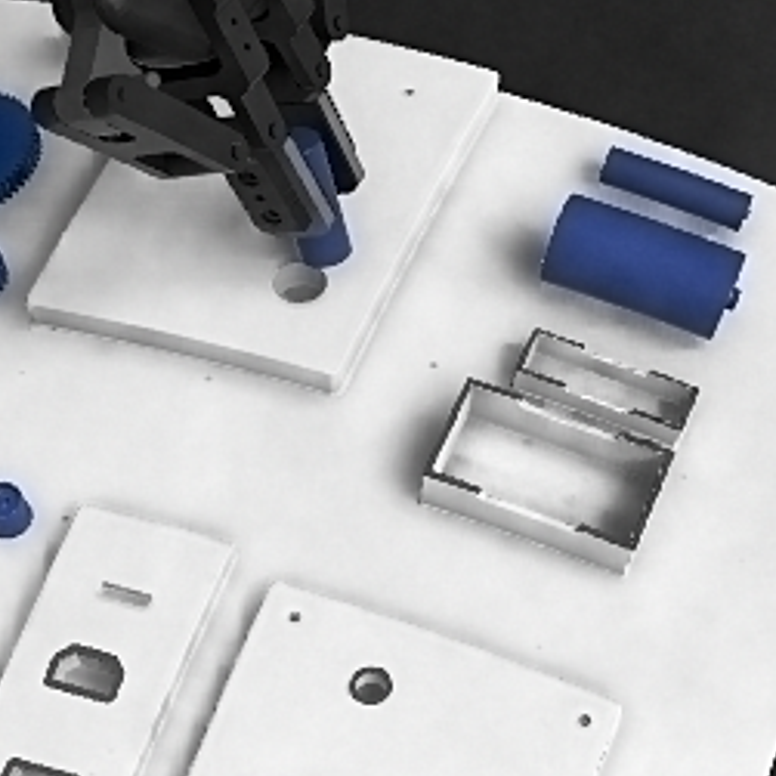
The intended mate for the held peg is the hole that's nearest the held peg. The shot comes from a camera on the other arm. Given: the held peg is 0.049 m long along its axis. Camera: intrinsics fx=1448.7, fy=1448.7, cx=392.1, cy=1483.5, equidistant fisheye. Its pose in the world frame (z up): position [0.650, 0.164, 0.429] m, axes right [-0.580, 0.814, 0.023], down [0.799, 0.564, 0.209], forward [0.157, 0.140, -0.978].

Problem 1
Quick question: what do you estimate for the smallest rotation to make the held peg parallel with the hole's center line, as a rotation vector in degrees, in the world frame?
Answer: [-16, 4, 0]
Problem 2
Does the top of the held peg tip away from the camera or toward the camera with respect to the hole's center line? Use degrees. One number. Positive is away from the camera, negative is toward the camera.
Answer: 13
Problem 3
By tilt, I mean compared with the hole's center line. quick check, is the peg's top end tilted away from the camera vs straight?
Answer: yes
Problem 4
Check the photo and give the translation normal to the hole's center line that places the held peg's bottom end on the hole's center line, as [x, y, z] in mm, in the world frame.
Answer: [10.3, -2.8, 0.0]
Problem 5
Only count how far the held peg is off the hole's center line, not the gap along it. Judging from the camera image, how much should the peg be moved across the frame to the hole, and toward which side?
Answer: 8.6 mm toward the left
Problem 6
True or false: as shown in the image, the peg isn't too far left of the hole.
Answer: True
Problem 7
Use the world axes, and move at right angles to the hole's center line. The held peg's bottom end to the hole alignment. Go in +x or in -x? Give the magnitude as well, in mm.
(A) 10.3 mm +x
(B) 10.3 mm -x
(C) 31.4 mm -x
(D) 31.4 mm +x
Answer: A
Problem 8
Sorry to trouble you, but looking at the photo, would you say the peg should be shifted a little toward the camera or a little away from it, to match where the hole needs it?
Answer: toward
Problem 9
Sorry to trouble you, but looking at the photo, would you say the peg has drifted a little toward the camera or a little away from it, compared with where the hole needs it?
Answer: away
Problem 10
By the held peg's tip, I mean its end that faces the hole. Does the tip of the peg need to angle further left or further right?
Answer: Further left
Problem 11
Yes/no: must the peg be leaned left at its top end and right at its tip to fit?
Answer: no
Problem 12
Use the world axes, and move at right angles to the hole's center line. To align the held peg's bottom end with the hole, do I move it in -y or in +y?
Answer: -y
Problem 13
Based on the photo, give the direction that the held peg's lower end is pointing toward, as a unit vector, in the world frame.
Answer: [0.06, 0.27, -0.96]
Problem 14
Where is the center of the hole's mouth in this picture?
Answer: [299, 282]
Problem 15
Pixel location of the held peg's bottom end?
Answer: [326, 253]
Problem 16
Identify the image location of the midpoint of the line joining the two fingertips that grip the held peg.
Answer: [309, 191]
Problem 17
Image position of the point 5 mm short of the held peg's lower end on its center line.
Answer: [323, 242]
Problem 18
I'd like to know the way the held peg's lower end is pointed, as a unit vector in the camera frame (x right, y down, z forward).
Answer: [0.16, 0.00, 0.99]
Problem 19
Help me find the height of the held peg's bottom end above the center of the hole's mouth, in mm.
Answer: 7.6 mm
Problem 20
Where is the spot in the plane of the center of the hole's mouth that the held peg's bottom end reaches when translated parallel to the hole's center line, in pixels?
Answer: [326, 266]
